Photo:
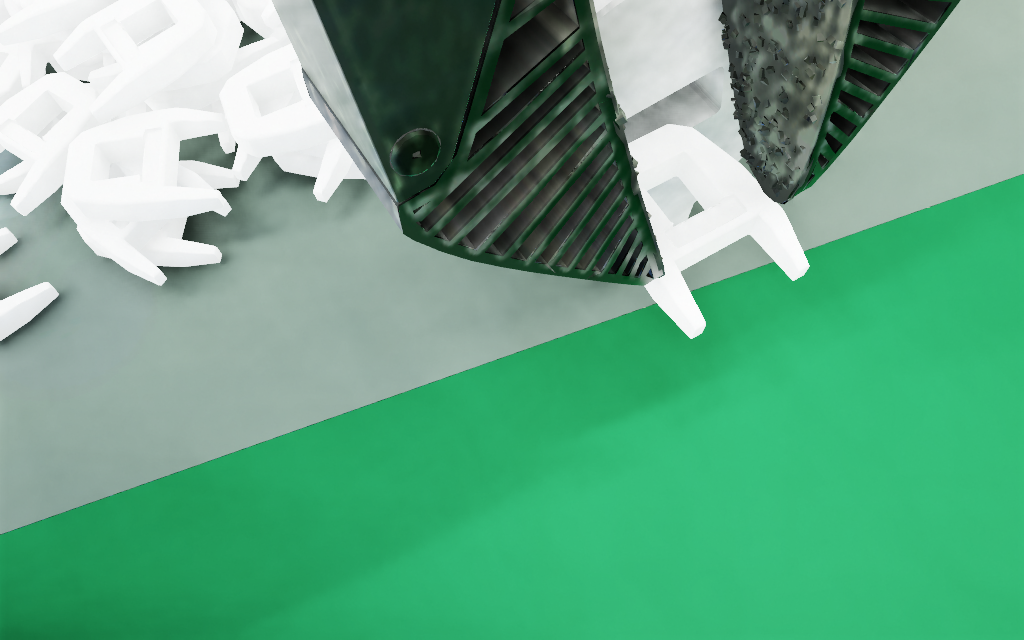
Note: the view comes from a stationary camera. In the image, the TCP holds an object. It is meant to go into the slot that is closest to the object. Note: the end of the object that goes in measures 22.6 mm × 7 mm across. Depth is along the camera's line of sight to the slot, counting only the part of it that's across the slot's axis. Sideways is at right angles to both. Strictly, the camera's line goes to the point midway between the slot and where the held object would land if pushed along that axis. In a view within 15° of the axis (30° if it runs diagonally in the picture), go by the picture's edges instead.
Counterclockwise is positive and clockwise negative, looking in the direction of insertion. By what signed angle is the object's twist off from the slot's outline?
-7.4°
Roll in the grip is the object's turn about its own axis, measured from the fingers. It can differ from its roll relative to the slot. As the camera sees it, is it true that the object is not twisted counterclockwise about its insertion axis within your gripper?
Yes
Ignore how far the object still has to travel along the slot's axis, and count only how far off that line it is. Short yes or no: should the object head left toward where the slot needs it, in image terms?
No
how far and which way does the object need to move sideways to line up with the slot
4.1 mm right
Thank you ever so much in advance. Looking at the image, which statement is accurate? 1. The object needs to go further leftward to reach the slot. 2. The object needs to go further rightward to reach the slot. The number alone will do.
2
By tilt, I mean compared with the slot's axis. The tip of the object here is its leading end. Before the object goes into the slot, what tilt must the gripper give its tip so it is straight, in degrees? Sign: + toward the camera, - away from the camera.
-6.8°
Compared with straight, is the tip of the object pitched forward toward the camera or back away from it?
The tip is pitched forward toward the camera.
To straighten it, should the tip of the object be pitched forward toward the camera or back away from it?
The tip should be pitched back away from the camera.
